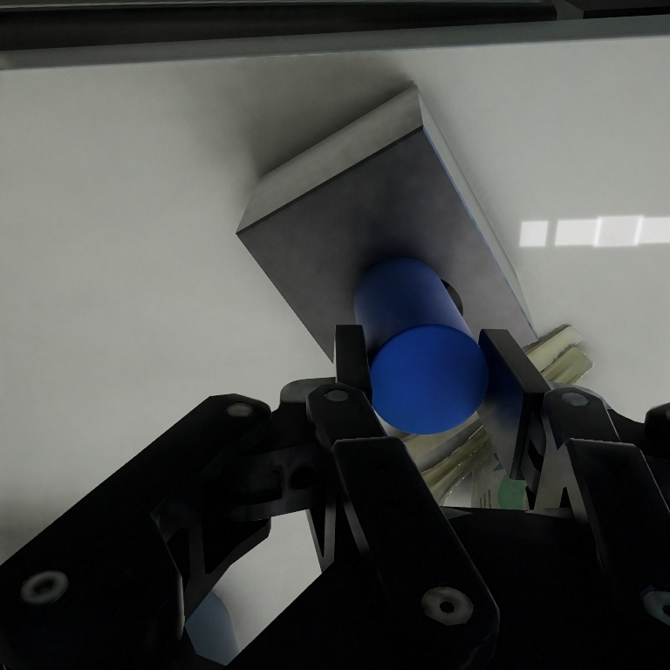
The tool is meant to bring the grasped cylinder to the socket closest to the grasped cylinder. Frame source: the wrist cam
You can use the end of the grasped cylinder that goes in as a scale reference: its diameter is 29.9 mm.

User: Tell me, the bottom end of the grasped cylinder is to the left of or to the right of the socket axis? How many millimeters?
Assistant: 5.4 mm left

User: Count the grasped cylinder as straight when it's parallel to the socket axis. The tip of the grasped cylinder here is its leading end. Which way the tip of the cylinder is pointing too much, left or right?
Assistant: It points too much to the left.

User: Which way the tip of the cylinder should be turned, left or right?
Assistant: It should be turned to the right.

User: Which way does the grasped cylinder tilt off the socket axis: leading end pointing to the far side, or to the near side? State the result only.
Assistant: Far side

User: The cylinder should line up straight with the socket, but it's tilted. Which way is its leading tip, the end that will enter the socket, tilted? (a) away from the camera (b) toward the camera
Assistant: a

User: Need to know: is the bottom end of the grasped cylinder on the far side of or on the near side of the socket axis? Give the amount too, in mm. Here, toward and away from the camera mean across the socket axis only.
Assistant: 7.1 mm to the near side
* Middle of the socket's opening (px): (416, 314)
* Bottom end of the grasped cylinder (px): (399, 301)
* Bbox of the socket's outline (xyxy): [370, 273, 463, 351]
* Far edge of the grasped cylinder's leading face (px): (403, 343)
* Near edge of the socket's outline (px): (414, 273)
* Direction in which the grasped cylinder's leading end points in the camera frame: [-0.02, -0.38, 0.93]
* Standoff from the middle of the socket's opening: 3.1 mm
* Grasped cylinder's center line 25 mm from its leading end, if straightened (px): (401, 345)
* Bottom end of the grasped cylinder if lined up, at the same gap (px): (417, 319)
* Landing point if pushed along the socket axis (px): (399, 297)
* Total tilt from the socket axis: 13 degrees
